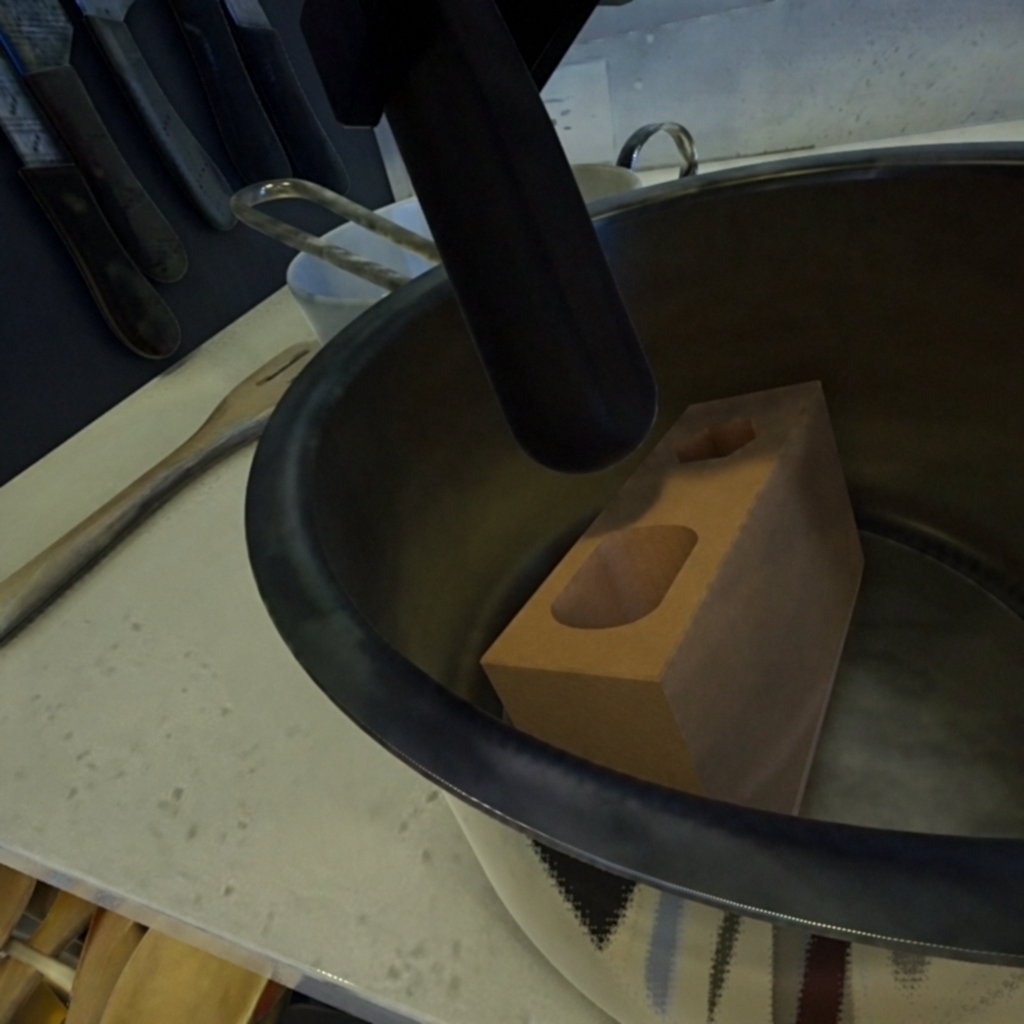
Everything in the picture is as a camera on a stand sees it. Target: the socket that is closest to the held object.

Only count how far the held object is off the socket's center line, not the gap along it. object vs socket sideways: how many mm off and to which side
4 mm, right
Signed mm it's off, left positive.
-4 mm
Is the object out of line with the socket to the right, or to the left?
right
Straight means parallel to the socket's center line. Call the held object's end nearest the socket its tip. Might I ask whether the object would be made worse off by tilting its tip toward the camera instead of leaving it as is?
Yes
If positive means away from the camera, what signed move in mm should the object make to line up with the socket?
-9 mm
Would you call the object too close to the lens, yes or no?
No
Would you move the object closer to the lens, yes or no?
Yes
